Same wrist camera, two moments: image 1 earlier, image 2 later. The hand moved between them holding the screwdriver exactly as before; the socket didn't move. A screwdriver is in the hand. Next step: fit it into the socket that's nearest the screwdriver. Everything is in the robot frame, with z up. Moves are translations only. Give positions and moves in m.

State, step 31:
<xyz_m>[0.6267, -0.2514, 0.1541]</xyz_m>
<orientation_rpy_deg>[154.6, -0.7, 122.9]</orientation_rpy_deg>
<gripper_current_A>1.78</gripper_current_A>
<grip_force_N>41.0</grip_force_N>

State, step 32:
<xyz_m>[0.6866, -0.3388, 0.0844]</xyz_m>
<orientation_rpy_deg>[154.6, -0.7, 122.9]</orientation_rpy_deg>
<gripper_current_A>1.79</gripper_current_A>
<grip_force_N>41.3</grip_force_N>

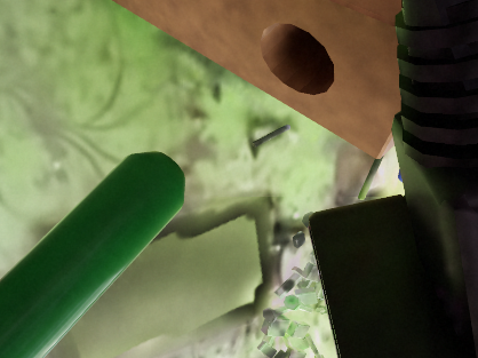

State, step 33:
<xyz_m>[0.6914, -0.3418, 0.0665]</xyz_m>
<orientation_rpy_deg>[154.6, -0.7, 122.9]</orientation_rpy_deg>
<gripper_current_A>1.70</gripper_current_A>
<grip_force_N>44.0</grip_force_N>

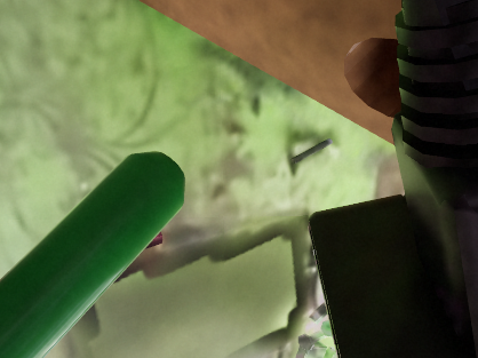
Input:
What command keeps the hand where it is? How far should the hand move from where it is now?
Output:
[0.0000, 0.0000, 0.0000]

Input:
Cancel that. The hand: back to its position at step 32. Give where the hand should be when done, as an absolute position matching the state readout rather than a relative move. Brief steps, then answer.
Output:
Now at [0.6914, -0.3418, 0.0665]
Move by [-0.0048, 0.0030, 0.0179]
x: 0.6914 - 0.0048 = 0.6866
y: -0.3418 + 0.0030 = -0.3388
z: 0.0665 + 0.0179 = 0.0844
So: [0.6866, -0.3388, 0.0844]
